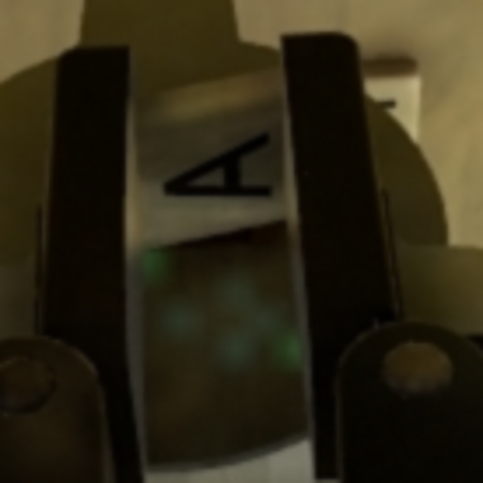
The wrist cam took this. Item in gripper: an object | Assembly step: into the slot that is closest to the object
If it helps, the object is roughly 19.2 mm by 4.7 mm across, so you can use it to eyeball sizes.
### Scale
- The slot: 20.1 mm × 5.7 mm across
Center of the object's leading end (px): x=211, y=222
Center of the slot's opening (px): x=161, y=224
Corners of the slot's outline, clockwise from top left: x=69, y=209, x=253, y=200, x=256, y=240, x=68, y=249
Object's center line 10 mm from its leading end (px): x=207, y=160
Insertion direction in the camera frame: [0.10, 0.71, 0.69]
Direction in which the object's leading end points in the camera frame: [0.09, 0.69, 0.72]
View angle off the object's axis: 38°
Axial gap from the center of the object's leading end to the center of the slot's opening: 3.5 mm
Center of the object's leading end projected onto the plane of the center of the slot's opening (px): x=212, y=243
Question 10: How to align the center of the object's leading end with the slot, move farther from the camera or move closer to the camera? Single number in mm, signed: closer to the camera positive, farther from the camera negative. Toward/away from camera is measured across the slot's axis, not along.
-3.2
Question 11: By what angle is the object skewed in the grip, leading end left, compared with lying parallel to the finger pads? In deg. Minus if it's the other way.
0
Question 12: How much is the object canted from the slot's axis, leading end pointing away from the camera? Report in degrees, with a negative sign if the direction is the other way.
2
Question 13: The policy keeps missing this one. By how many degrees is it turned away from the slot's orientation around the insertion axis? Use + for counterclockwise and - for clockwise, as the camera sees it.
13°
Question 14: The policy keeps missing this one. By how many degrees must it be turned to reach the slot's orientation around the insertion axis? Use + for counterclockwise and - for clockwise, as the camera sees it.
-13°
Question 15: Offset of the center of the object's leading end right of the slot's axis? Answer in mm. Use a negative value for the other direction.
5.3
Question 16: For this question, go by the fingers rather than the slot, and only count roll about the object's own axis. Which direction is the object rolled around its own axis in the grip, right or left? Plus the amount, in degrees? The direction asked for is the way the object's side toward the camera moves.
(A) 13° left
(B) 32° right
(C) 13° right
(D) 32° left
C
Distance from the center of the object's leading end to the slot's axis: 6.2 mm
